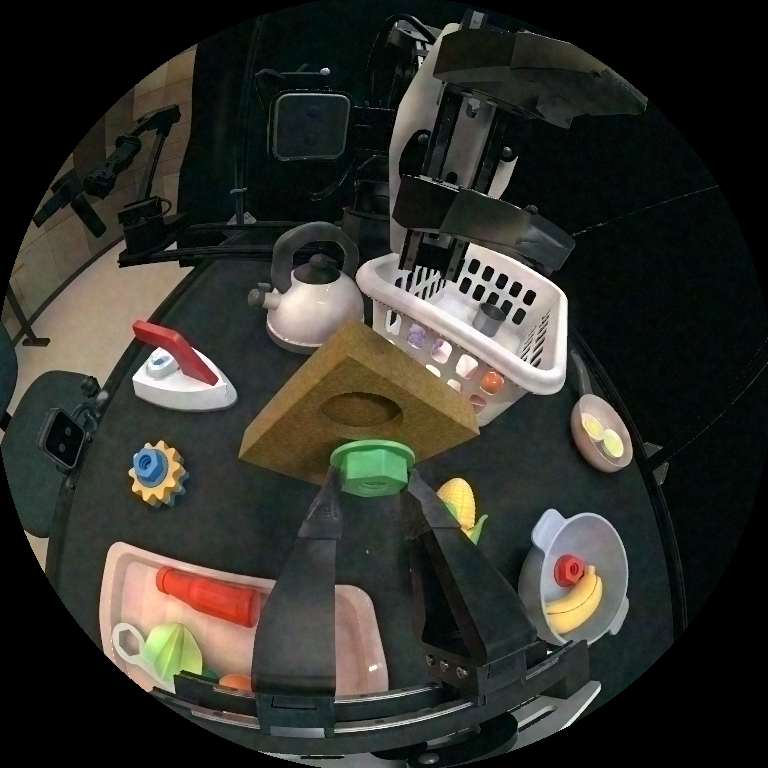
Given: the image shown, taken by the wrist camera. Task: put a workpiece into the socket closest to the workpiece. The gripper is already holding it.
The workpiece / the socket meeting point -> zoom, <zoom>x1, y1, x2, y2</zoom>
<zoom>280, 310, 480, 510</zoom>
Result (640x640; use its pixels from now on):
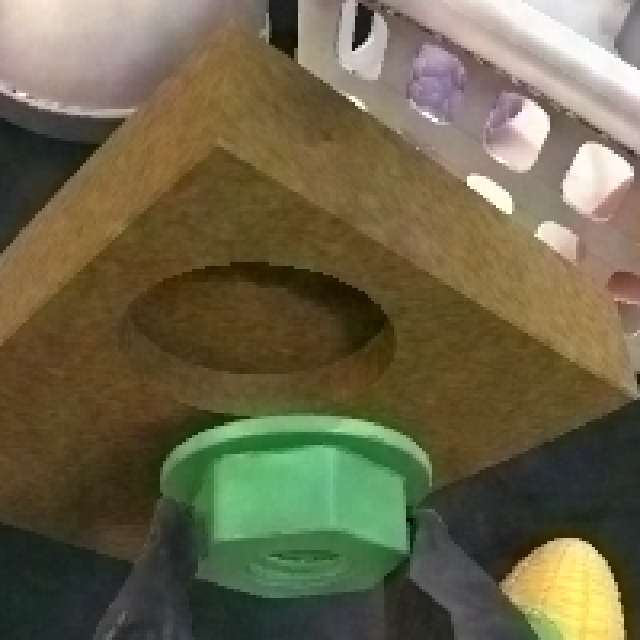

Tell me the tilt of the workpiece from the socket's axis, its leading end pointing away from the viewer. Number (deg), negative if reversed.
+1

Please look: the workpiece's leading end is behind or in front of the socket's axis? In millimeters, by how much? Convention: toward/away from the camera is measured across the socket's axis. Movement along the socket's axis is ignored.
behind, 1 mm

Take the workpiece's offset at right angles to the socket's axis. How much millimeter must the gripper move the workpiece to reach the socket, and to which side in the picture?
5 mm to the left

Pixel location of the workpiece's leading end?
(296, 477)

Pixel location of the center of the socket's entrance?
(256, 350)

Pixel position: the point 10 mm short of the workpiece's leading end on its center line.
(298, 549)

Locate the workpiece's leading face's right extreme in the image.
(428, 474)

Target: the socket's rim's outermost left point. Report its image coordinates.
(118, 346)

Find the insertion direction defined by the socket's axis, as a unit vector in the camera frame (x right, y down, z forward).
[-0.03, -0.76, 0.65]

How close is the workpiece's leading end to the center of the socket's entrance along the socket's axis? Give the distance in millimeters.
19 mm

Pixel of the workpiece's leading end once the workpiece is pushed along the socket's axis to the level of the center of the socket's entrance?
(295, 352)
